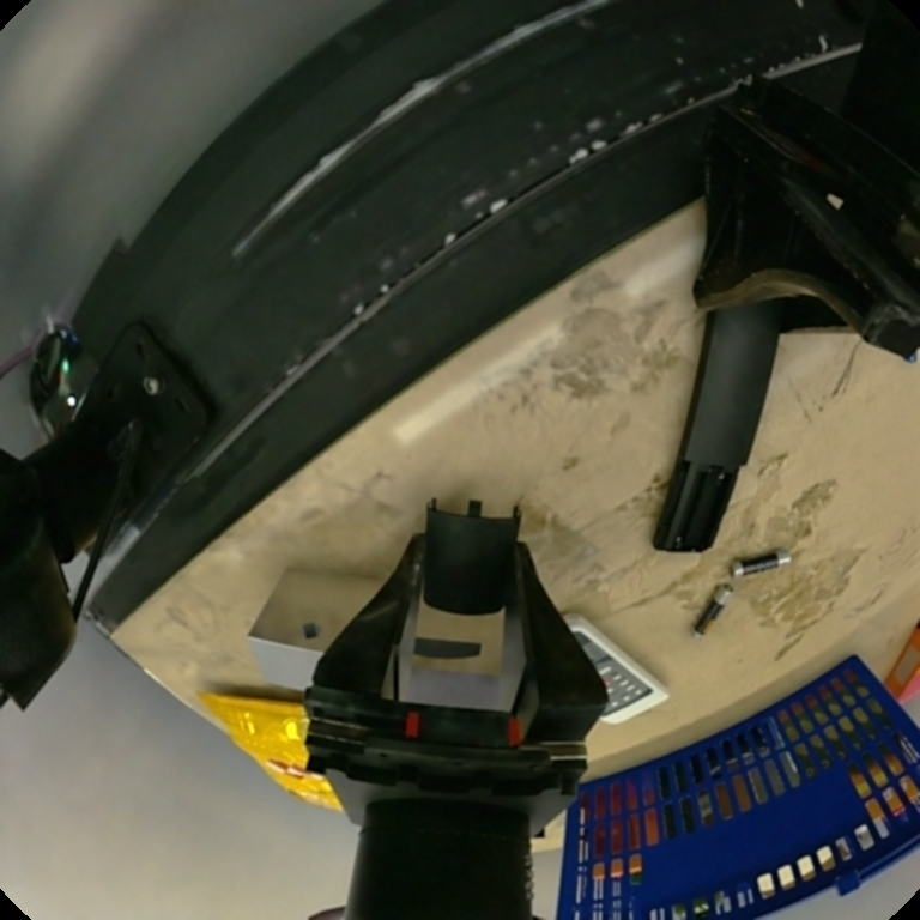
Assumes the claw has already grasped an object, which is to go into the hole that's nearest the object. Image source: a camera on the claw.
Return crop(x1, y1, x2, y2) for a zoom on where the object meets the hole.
crop(340, 460, 630, 750)
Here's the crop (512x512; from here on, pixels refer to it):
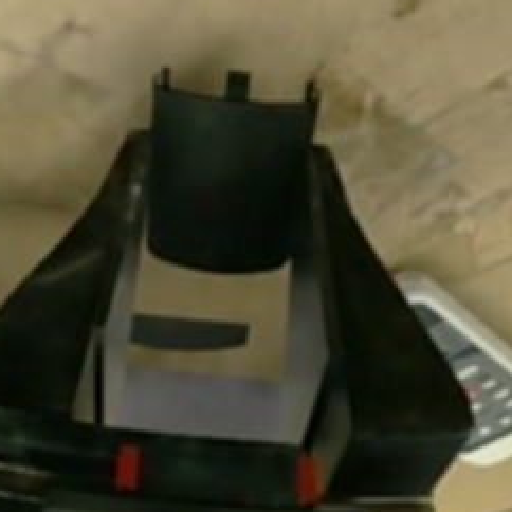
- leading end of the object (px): (215, 265)
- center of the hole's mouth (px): (172, 333)
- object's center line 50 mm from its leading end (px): (234, 114)
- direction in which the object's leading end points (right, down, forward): [-0.08, 0.89, 0.45]
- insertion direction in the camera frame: [-0.06, 0.90, 0.43]
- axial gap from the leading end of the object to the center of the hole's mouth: 20.4 mm
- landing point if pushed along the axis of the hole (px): (211, 315)
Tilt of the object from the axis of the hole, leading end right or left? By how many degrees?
left, 1°
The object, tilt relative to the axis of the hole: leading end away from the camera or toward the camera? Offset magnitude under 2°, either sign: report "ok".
ok
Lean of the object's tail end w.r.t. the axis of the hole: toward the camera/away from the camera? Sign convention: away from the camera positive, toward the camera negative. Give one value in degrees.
-1
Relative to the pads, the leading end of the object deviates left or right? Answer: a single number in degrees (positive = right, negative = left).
0
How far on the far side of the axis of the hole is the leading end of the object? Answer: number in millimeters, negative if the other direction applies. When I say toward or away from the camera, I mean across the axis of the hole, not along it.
8.0
